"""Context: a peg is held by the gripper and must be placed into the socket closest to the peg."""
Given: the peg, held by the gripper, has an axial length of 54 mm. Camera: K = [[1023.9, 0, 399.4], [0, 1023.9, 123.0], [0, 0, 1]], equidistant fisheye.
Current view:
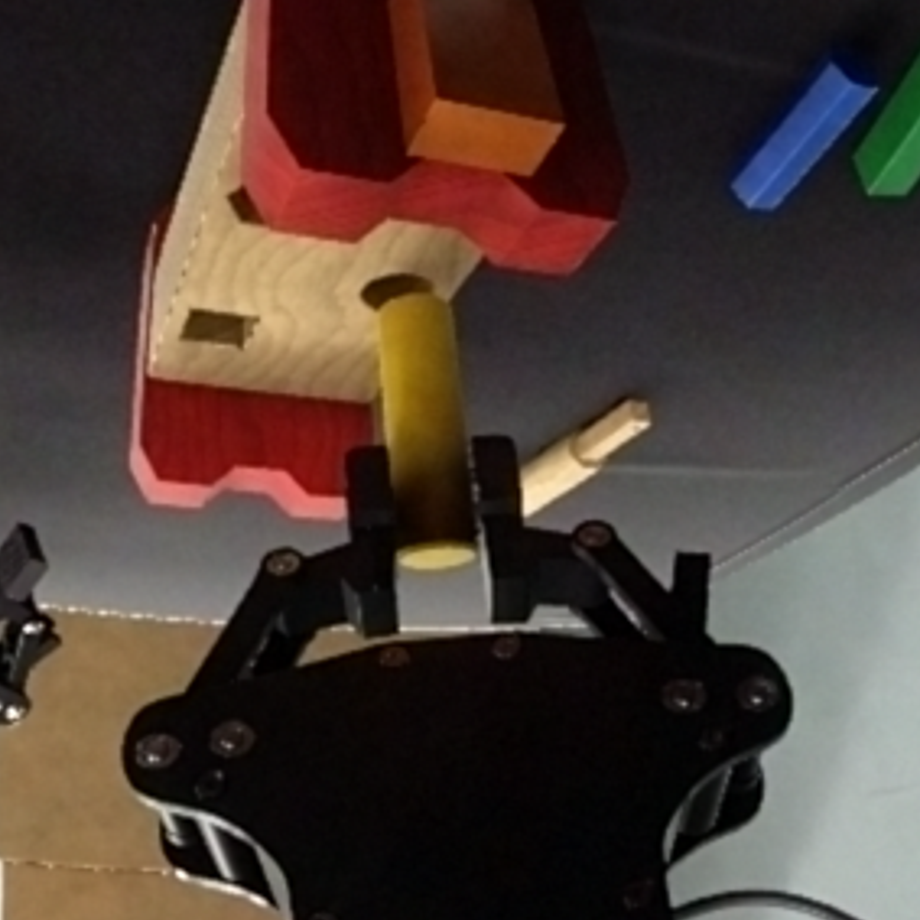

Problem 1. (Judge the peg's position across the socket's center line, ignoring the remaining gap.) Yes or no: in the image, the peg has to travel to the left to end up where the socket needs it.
Yes

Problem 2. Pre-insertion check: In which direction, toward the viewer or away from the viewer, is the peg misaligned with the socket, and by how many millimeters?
Toward the viewer, 3 mm
